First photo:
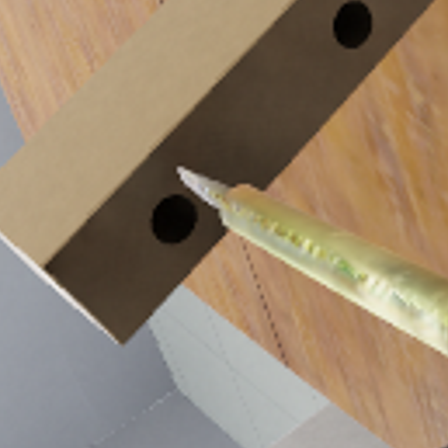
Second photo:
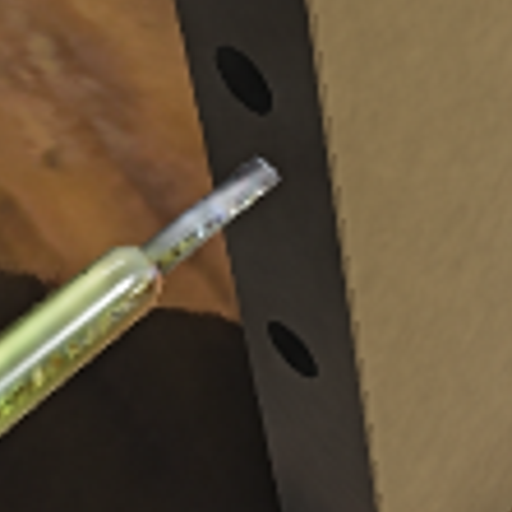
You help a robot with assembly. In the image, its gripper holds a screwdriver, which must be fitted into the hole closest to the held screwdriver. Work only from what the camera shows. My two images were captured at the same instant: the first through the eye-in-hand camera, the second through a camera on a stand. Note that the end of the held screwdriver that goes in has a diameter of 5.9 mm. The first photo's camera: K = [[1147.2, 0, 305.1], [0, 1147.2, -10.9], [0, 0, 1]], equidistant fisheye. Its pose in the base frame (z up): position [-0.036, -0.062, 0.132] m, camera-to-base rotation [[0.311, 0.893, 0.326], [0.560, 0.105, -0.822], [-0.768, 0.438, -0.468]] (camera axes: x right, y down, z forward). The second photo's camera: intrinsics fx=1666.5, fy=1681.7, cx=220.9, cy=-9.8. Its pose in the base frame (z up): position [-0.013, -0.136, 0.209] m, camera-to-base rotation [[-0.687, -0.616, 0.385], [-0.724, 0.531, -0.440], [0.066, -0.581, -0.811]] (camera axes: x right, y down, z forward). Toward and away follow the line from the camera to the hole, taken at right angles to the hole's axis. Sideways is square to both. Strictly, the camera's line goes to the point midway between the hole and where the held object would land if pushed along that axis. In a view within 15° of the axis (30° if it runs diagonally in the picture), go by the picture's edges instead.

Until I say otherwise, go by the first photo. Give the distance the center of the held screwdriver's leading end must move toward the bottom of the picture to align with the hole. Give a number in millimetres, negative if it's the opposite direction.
5.8
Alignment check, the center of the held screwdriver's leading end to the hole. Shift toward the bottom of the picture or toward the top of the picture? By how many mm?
5.8 mm down
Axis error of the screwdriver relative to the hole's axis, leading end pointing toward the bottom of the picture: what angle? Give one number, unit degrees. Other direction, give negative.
-1
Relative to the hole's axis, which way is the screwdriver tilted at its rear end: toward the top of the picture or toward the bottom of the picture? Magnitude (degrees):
1° down
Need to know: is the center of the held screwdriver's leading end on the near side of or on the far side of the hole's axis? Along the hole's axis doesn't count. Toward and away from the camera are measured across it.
Near side
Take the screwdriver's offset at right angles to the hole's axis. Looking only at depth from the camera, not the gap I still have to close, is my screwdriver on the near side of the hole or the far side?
It's on the near side.
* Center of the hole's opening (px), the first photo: (174, 219)
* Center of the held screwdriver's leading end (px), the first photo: (182, 175)
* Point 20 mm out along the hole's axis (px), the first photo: (250, 263)
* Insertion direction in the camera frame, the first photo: [-0.56, -0.10, 0.82]
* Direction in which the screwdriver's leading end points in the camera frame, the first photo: [-0.55, -0.11, 0.83]
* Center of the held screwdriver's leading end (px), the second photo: (268, 167)
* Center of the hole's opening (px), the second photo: (243, 79)
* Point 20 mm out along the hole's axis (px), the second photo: (66, 218)
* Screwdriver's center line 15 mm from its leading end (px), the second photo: (136, 273)
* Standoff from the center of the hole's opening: 3.2 mm
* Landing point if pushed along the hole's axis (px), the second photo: (294, 145)
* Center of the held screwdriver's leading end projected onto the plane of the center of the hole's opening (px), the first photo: (171, 170)
